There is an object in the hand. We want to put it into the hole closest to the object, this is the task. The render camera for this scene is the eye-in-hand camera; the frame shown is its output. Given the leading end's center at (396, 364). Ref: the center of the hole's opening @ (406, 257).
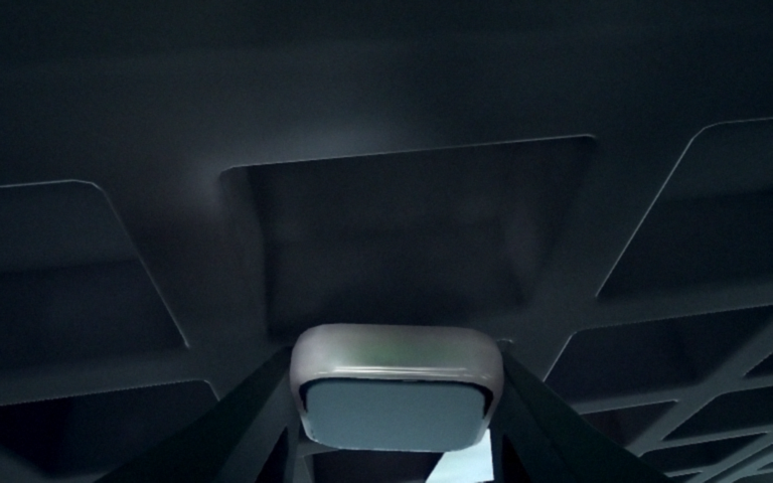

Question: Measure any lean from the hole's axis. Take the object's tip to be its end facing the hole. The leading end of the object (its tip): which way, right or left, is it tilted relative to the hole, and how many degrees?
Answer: Right, 10°
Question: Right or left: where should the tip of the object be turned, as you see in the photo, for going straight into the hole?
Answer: left
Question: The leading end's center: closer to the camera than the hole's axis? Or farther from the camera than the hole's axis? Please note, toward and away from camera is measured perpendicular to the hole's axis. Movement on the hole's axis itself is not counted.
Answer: farther
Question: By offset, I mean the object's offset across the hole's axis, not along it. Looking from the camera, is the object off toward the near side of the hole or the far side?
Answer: Far side
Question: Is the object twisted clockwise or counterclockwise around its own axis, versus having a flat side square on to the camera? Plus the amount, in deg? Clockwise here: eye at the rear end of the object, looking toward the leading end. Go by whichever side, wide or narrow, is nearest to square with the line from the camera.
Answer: 0 degrees
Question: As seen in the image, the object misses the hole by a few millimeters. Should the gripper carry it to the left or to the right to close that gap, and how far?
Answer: To the right, 5.8 mm
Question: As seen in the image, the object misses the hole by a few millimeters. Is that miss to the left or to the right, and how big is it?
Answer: To the left, 5.8 mm
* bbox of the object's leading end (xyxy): [301, 314, 495, 402]
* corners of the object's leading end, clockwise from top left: (301, 314), (495, 320), (468, 402), (320, 397)
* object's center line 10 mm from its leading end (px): (394, 414)
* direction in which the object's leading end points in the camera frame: [0.03, -0.83, 0.56]
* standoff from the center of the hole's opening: 14.9 mm
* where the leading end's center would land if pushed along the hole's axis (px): (384, 298)
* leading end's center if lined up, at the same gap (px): (420, 327)
